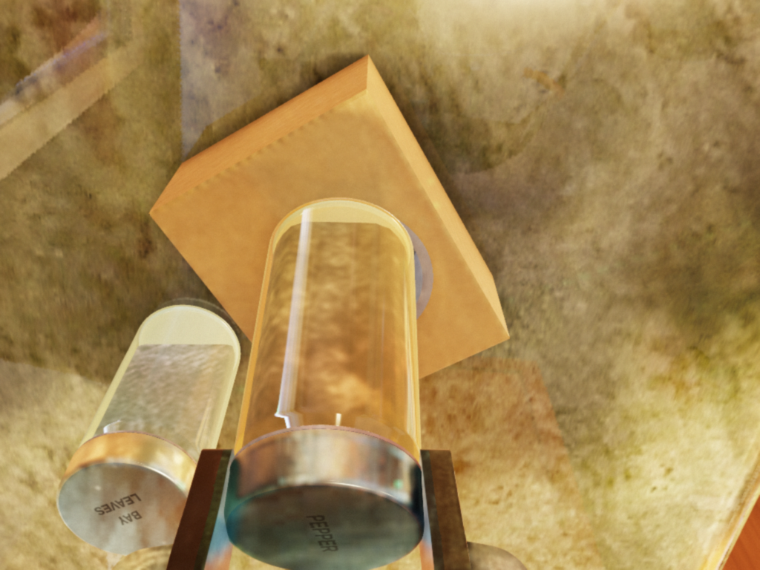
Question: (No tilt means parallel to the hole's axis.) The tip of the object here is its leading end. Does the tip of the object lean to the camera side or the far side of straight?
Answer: It leans to the camera side, by 15°.

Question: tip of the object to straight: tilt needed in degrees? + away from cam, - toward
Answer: +15°

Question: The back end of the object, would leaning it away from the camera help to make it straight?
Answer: No

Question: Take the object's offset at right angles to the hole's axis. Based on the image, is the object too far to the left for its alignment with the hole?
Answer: Yes

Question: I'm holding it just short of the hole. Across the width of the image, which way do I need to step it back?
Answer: To the right.

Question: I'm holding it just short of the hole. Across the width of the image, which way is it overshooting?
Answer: To the left.

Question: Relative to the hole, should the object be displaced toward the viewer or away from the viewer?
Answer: Away from the viewer

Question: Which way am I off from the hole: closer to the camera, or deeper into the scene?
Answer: Closer to the camera.

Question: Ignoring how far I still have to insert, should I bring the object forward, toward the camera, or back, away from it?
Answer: I should bring it back.
